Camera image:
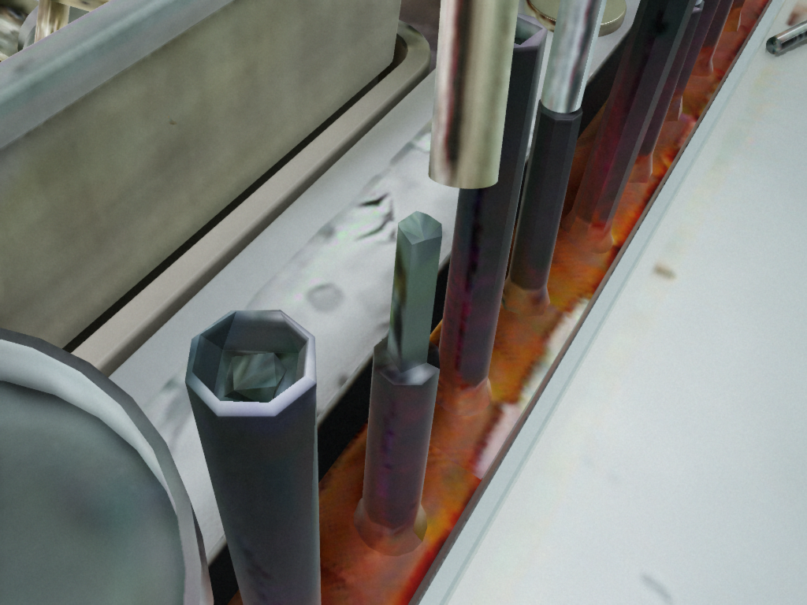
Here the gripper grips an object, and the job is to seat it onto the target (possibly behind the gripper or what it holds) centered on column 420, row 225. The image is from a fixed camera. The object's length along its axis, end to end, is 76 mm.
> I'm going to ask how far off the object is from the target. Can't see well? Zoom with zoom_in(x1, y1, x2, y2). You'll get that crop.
zoom_in(330, 0, 660, 330)
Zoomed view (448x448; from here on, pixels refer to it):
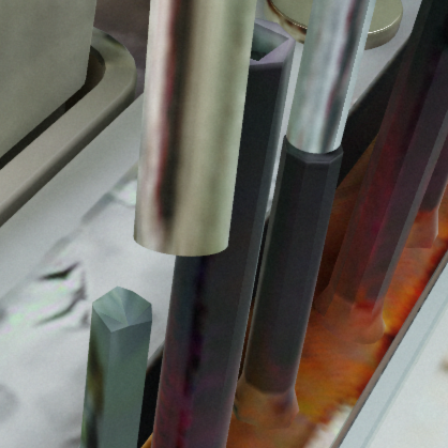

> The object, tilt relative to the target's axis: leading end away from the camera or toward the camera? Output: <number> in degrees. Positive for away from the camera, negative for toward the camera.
-22

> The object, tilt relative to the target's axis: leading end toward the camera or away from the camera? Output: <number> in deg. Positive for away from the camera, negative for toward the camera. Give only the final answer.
-22
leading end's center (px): (180, 239)
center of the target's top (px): (122, 306)
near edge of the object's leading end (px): (178, 255)
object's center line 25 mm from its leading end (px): (199, 39)
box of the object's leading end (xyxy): [133, 224, 227, 256]
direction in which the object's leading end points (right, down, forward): [-0.06, 0.88, 0.47]
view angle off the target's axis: 46°
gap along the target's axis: 13 mm
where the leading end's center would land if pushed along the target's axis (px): (170, 309)
